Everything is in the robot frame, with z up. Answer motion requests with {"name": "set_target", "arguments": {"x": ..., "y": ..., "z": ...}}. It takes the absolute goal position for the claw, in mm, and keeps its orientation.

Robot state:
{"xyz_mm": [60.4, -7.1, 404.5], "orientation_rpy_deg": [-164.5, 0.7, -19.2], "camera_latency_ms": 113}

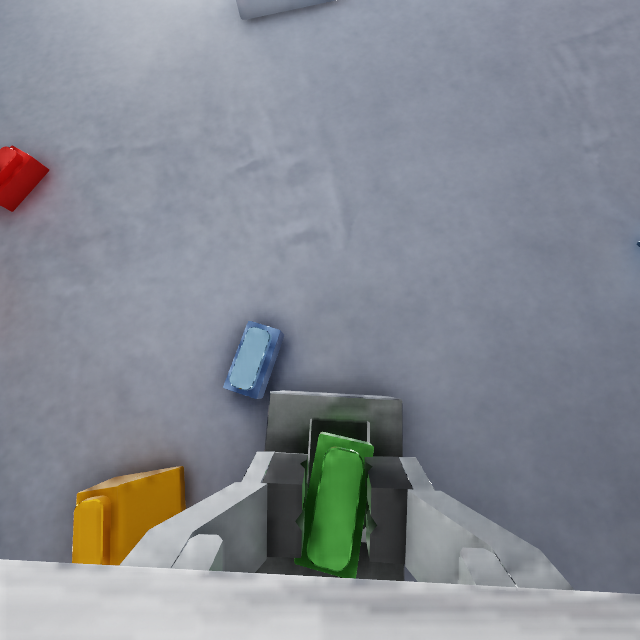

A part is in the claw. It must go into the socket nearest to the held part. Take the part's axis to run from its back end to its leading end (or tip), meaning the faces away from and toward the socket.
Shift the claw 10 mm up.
{"name": "set_target", "arguments": {"x": 60.4, "y": -7.1, "z": 414.5}}
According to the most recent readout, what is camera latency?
113 ms
